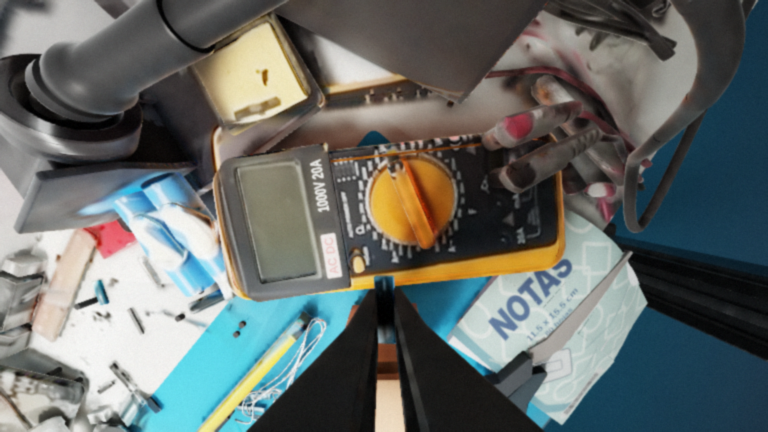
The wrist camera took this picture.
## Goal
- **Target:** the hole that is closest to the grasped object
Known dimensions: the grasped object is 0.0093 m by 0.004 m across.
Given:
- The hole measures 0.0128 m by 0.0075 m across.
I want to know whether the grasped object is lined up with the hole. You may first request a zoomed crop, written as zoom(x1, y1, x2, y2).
zoom(320, 270, 450, 400)
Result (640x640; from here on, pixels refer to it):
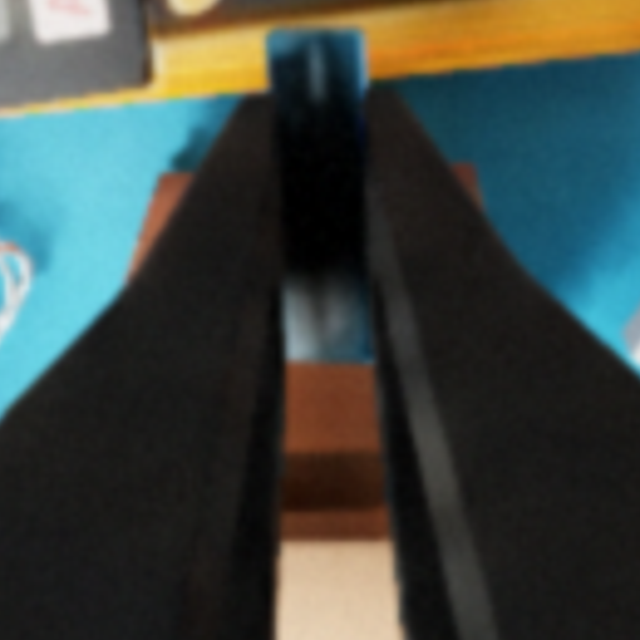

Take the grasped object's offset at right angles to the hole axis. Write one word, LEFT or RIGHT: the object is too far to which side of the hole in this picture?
RIGHT

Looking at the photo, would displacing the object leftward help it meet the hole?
Yes

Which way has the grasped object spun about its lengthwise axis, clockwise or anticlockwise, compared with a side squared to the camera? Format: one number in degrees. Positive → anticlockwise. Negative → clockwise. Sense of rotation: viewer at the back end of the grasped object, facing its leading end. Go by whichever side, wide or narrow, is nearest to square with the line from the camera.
-13

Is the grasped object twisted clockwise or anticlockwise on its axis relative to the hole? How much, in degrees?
11° clockwise

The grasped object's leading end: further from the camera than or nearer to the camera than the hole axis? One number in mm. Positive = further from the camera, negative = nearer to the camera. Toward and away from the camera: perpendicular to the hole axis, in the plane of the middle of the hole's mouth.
+1.8

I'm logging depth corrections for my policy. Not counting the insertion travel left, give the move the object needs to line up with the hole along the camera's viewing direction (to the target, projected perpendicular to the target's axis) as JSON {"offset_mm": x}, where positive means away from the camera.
{"offset_mm": -1.8}

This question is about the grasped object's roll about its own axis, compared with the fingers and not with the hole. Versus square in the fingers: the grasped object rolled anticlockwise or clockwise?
clockwise

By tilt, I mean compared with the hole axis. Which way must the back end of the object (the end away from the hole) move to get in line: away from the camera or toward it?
Toward it
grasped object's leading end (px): x=328, y=358
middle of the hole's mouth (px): x=315, y=480
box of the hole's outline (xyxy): [242, 450, 387, 512]
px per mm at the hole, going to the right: 11.2
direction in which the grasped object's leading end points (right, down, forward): [0.04, 0.99, -0.12]
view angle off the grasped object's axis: 70°
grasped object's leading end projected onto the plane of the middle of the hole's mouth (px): x=333, y=465
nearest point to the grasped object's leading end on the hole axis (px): x=310, y=372
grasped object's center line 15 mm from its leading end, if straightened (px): x=321, y=198
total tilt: 13°
